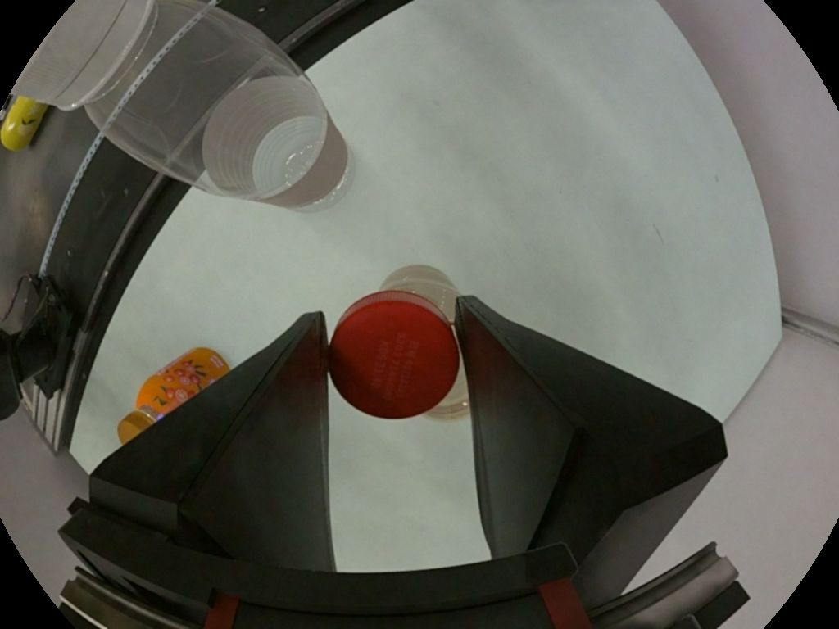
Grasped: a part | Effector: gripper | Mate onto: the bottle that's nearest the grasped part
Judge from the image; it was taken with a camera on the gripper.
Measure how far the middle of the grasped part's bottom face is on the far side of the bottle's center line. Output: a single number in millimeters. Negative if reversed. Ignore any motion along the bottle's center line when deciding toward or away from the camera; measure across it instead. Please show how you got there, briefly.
Leading end at (393, 350), bottle at (450, 384)
Gap along the axis ≈ 6.2 mm
Pushed straight on, it lands at (393, 343)
Its miss has a component of 51.6 px toward the camera
Scale that way ≈ 2.58 px/mm
Offset = 51.6 / 2.58 = 20.0 mm
Answer: -20.0
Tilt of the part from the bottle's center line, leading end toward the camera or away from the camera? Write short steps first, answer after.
If it were straight, the part would be seen about 22° from end-on
It's seen about 25° from end-on
Its rear end leans 25 - 22 = 3° away from the camera, so its leading end points toward the camera
Answer: toward
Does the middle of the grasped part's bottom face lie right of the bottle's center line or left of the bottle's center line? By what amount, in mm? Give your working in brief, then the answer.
Leading end at (393, 350), bottle at (450, 384)
Gap along the axis ≈ 6.2 mm
Pushed straight on, it lands at (393, 343)
Its miss has a component of 48.1 px left
Scale that way ≈ 2.85 px/mm
Offset = 48.1 / 2.85 = 16.9 mm
Answer: 16.9 mm left
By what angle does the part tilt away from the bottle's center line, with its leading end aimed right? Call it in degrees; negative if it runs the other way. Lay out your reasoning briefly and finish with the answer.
Leading end at (393, 350)
10 mm back along its center line: (393, 364)
If it were straight, that would be at (393, 362)
The difference has a component of 0.4 px left
At about 3.39 px/mm, that's 0.4 / 3.39 = 0.1 mm
Its rear end leans asin(0.1 / 10) = 1° that way, so its leading end points right
Answer: 1
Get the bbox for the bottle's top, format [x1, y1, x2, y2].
[404, 340, 495, 422]
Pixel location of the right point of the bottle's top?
(496, 374)
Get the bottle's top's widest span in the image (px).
94
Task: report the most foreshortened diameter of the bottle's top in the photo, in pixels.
80
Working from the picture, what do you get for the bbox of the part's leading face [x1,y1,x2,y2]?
[332, 290, 455, 401]
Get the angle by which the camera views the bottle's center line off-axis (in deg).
29
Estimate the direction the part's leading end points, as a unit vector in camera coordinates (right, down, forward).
[-0.07, -0.32, 0.95]
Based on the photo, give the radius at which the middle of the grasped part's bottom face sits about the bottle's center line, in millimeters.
26.1
